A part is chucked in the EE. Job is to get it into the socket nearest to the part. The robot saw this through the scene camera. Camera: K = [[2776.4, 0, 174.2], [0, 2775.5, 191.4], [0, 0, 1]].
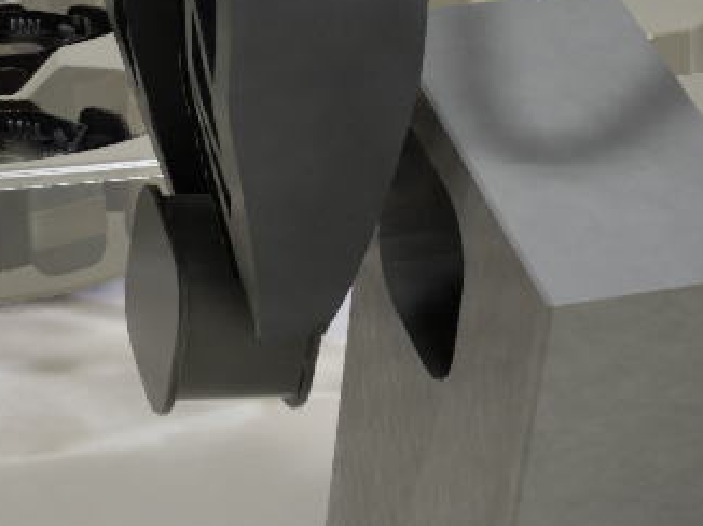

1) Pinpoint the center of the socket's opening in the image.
(419, 250)
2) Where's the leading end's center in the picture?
(300, 293)
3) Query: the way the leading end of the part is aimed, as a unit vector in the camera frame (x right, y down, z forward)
[0.97, -0.04, 0.25]
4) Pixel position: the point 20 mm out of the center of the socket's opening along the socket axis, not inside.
(276, 271)
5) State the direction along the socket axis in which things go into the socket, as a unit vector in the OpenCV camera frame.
[0.96, -0.13, 0.24]
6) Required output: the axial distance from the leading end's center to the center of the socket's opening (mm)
14.2 mm
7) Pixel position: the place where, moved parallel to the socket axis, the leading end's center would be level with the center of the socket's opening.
(398, 278)
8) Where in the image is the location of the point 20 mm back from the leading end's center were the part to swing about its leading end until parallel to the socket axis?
(158, 314)
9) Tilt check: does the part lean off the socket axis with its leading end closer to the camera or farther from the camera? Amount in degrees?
Farther, 1°
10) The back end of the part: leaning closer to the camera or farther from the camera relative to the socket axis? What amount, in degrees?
Closer, 1°
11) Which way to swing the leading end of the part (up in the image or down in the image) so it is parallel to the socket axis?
Up
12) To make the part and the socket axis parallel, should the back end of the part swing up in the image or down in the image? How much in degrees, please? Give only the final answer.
Down, 6°
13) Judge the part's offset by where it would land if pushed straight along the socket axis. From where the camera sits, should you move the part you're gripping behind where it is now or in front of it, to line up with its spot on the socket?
In front
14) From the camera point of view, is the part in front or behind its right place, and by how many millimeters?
Behind, 10.6 mm
